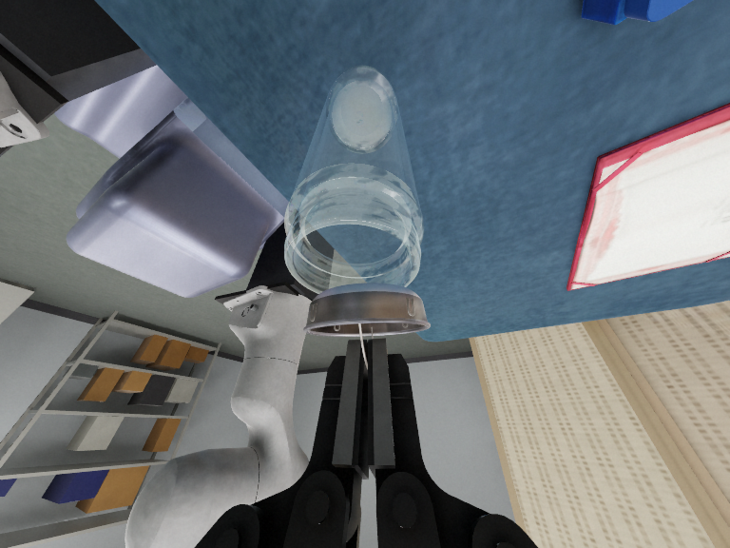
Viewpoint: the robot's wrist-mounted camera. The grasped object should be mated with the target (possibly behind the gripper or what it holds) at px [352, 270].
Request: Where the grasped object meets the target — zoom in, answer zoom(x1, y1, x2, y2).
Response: zoom(250, 130, 490, 370)
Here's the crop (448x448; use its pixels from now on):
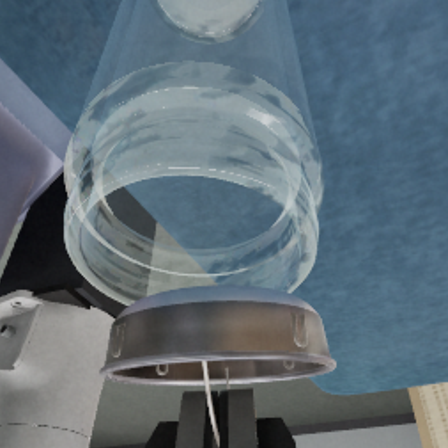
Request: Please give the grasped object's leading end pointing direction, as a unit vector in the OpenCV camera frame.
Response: [-0.03, -0.94, 0.35]
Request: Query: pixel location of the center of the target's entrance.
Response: (191, 261)
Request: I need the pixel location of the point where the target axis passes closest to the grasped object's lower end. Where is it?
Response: (189, 294)
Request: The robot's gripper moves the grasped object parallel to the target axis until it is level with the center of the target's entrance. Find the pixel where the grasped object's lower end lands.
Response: (216, 278)
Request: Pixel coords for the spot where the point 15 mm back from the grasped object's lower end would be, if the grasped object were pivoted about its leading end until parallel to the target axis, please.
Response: (214, 370)
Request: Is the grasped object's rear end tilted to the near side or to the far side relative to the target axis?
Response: far side
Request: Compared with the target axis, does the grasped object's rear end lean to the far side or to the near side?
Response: far side
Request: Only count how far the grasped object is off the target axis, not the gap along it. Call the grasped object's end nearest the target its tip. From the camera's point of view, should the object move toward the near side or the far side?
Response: Toward the near side.
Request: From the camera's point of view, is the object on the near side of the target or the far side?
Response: The far side.
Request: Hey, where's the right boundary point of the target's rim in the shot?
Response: (301, 266)
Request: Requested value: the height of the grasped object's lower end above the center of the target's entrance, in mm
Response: 9.1 mm
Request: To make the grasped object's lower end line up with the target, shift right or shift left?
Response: left
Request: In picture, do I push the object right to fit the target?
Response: No
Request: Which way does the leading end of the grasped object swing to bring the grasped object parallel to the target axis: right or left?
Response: right
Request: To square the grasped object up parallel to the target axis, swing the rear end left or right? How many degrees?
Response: left, 4°
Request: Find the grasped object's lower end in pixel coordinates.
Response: (216, 309)
